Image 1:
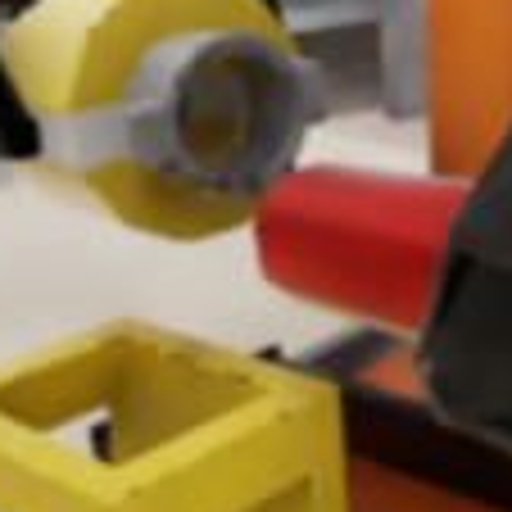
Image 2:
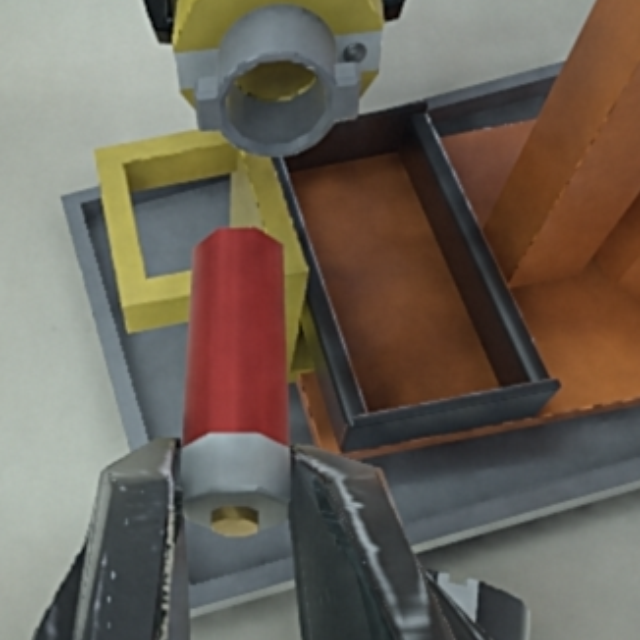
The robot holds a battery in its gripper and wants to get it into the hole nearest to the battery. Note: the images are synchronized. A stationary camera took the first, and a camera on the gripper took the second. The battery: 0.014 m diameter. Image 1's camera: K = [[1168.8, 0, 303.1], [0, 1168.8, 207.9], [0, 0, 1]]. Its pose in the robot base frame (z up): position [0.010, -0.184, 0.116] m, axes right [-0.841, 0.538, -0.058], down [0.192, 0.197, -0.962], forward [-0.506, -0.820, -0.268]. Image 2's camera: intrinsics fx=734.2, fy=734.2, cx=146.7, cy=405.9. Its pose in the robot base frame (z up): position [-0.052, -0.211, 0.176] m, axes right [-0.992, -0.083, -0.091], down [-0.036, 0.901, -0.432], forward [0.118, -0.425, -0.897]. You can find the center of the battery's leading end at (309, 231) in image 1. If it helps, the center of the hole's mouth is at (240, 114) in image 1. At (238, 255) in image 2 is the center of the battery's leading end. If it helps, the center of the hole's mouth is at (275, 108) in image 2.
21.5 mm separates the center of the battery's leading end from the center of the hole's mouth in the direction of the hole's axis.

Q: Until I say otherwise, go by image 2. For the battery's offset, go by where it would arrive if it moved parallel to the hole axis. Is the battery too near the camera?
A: No
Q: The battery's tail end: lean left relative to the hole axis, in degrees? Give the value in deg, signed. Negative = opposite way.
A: -1.1
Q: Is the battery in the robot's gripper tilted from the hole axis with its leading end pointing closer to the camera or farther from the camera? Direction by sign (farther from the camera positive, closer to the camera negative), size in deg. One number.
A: +0.7
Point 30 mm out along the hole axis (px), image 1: (387, 131)
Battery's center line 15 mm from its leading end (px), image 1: (396, 251)
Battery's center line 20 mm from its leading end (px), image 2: (237, 359)
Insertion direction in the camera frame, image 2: [0.09, -0.87, 0.49]
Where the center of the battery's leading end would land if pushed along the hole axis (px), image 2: (242, 160)
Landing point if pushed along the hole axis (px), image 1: (213, 206)
